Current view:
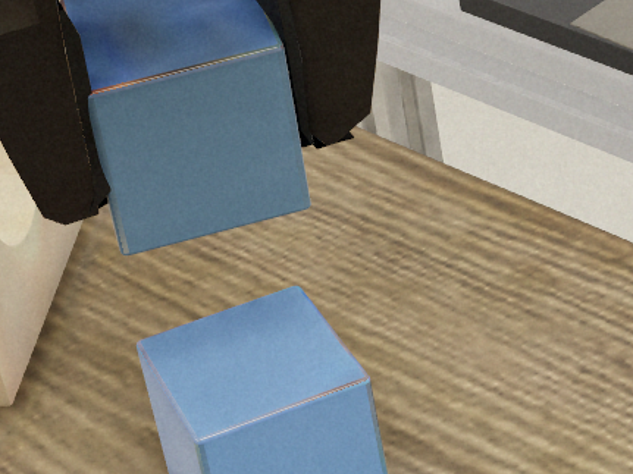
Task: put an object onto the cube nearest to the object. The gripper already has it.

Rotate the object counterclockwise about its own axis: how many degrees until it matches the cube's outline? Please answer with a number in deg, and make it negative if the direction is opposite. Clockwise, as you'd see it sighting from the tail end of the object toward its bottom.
8
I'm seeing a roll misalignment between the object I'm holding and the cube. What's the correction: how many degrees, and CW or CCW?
8° CCW
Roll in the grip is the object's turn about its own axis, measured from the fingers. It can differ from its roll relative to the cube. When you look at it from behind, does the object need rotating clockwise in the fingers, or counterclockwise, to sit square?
counterclockwise
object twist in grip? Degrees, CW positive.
+7°
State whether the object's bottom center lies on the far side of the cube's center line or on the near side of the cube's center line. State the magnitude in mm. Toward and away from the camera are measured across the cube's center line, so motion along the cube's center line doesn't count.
11.2 mm to the far side
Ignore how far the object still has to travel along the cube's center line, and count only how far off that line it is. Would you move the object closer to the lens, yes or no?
Yes
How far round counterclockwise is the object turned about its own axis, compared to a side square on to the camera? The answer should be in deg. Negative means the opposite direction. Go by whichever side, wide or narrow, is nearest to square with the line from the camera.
5
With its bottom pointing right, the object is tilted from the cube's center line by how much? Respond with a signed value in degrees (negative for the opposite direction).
-1
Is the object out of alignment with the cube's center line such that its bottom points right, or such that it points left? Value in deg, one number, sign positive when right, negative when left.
-1
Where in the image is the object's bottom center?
[199, 183]
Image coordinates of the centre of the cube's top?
[250, 358]
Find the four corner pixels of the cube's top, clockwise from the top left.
[132, 340], [301, 279], [372, 377], [194, 444]
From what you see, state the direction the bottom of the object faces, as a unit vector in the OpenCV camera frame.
[0.11, 0.77, 0.62]
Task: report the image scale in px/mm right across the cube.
6.3
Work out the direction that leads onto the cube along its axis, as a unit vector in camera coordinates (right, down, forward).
[0.13, 0.78, 0.61]
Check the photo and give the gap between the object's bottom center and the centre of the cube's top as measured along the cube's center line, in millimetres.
26.8
